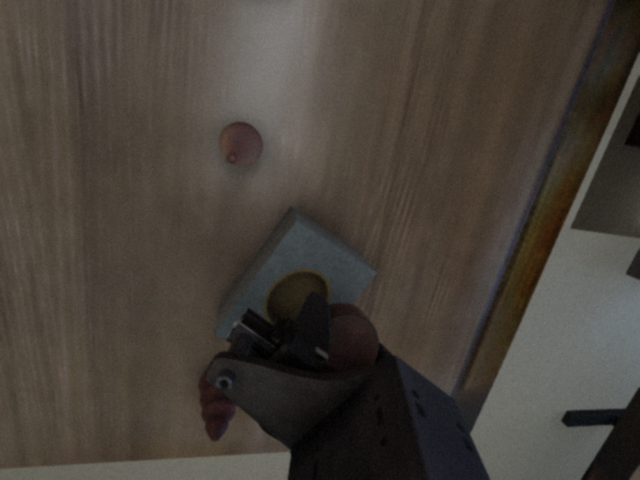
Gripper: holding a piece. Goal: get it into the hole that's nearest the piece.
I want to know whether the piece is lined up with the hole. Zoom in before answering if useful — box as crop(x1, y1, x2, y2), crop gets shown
crop(240, 240, 420, 420)
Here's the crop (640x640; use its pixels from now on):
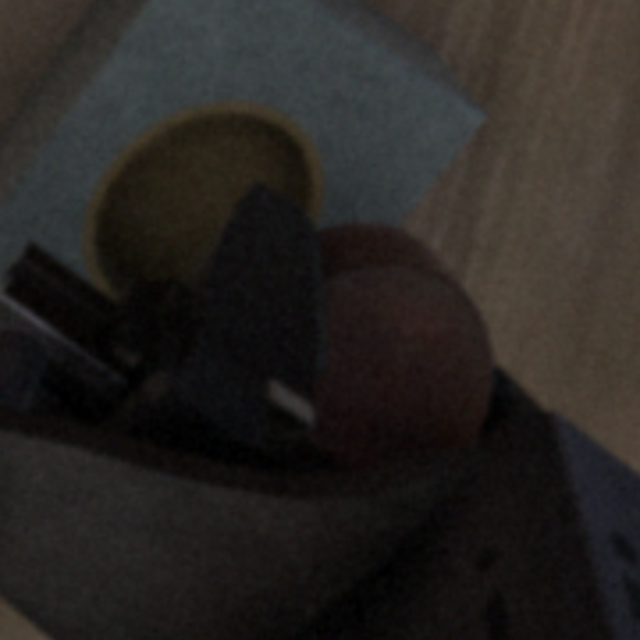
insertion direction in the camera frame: [-0.19, -0.35, 0.92]
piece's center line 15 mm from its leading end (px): x=354, y=397
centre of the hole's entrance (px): x=204, y=217
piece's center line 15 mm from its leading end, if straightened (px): x=361, y=420
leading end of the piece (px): x=336, y=349
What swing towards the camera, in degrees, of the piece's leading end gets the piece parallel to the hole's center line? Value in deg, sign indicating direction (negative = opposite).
14
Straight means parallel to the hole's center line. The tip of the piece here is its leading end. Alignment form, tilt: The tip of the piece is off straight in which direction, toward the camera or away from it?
The tip is off straight by 14° away from the camera.
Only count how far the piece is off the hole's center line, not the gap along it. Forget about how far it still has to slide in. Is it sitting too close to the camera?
No
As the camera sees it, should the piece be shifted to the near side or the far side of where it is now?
the near side
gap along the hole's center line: 38 mm
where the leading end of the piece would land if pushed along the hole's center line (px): x=287, y=214
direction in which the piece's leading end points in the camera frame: [-0.11, -0.12, 0.99]
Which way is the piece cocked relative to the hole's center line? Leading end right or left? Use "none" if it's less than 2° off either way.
none
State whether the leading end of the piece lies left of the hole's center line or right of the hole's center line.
right
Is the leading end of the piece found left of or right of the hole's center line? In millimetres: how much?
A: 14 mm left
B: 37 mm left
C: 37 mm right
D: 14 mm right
D
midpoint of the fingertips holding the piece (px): x=356, y=331
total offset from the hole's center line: 15 mm
